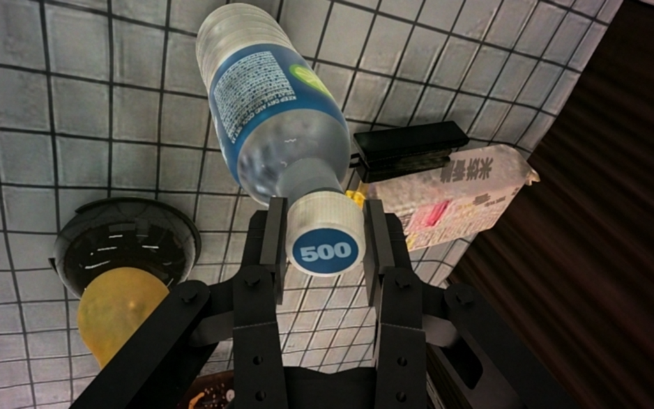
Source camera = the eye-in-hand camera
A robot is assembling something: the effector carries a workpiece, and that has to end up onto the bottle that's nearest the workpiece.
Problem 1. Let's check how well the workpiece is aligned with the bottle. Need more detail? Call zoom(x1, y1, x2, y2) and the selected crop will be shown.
zoom(270, 150, 400, 280)
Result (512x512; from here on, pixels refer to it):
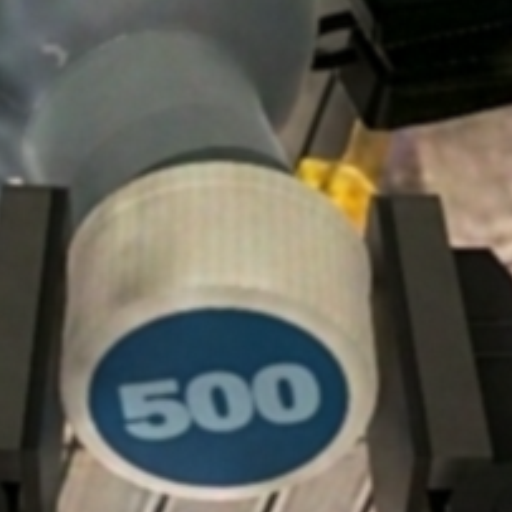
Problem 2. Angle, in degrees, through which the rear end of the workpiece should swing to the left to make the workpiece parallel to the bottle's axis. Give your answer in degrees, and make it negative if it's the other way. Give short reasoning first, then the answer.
Leading end at (217, 279)
10 mm back along its center line: (218, 349)
If it were straight, that would be at (250, 346)
The difference has a component of 30.0 px to the left
At about 10.21 px/mm, that's 30.0 / 10.21 = 2.9 mm
Its rear end leans asin(2.9 / 10) = 17° that way, so its leading end points to the right
So: -17
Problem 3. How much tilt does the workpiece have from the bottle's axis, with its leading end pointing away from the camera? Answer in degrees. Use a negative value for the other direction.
+7
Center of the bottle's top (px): (196, 241)
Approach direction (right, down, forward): [-0.32, -0.62, 0.71]
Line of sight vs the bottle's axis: 45°
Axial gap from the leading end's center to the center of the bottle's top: 6.3 mm
